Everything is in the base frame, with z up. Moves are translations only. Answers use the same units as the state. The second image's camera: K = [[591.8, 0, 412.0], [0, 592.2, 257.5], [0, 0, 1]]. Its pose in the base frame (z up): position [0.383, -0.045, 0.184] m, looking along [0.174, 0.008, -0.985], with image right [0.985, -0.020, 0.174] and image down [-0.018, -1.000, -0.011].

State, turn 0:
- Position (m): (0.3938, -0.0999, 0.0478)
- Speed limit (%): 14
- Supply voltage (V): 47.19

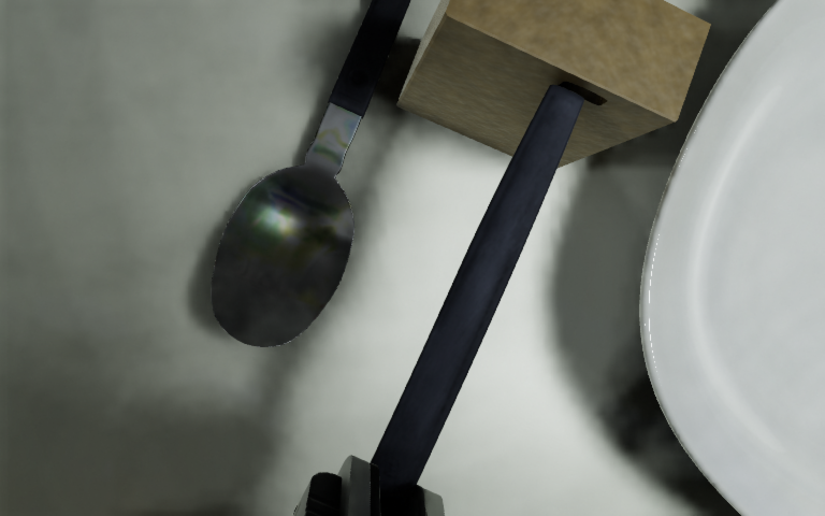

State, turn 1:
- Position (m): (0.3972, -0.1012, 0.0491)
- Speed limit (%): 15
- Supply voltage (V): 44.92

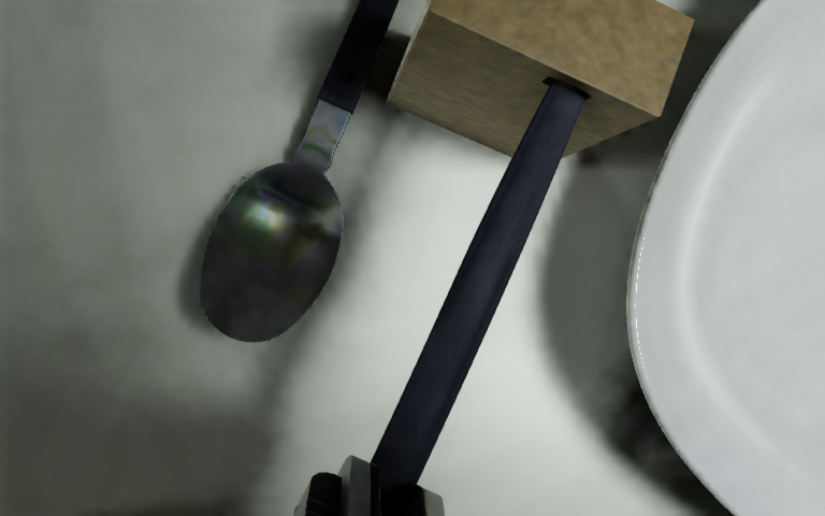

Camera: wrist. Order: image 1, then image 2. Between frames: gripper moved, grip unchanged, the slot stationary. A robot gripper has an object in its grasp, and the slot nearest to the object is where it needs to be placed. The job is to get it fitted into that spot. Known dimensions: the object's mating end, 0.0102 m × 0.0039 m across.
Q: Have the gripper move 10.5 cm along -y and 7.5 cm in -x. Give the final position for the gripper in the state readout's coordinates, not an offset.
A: (0.3222, -0.2062, 0.0491)
